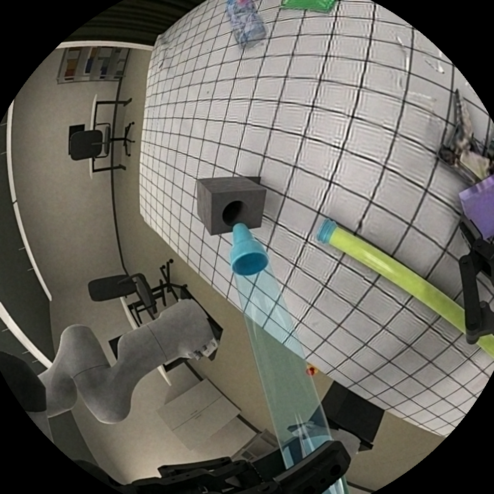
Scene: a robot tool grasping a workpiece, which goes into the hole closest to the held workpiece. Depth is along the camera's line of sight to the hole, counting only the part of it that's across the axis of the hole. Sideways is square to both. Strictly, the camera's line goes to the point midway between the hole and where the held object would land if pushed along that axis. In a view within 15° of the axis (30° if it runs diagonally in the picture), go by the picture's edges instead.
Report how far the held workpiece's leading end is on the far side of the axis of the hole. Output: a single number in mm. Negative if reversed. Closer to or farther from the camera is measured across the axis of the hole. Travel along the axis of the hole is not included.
8.6
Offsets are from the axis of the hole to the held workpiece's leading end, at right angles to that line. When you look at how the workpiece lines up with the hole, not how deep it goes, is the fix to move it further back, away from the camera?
No
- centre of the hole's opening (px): (235, 213)
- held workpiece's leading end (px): (239, 227)
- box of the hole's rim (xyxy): [222, 200, 248, 226]
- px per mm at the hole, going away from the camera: 0.8
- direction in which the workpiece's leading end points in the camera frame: [-0.23, -0.72, 0.66]
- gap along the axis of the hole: 8.6 mm
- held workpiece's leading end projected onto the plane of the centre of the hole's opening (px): (235, 223)
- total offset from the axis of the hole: 10.7 mm
